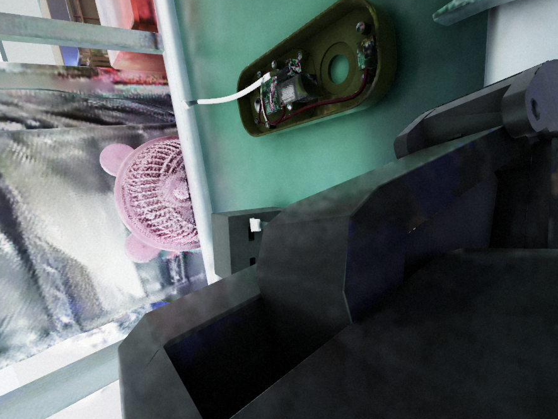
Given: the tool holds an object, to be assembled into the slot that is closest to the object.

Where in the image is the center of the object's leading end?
(251, 225)
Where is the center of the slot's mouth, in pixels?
(251, 233)
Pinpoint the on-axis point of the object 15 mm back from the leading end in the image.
(259, 223)
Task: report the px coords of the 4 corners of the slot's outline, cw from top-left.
(248, 226), (253, 225), (254, 240), (248, 241)
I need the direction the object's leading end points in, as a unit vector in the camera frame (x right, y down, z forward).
[-0.62, 0.13, 0.78]
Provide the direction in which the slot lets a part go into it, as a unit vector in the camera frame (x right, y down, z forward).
[-0.63, -0.05, 0.77]
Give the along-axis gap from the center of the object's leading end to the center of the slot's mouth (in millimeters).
7.3
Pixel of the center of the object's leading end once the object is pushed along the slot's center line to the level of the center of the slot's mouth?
(248, 224)
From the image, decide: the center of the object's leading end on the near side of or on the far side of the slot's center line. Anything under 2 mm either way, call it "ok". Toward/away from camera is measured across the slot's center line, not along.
Near side
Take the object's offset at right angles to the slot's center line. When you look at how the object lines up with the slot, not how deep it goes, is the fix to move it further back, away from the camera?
Yes
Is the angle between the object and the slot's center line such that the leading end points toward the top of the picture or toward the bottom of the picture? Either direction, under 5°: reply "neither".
Down
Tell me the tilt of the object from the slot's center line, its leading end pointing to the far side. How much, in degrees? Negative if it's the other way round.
3
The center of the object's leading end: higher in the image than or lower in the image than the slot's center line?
Higher
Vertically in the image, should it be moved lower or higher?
Lower
